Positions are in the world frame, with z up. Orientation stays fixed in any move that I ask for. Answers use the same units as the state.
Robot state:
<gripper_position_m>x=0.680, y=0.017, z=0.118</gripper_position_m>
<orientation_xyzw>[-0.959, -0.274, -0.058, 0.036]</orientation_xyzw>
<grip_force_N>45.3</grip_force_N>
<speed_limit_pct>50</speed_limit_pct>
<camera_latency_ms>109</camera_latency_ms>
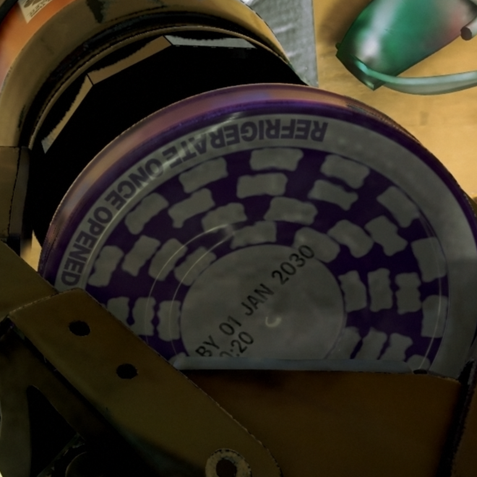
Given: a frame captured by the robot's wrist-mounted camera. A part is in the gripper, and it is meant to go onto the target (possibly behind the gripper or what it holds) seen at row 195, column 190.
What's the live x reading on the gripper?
0.680
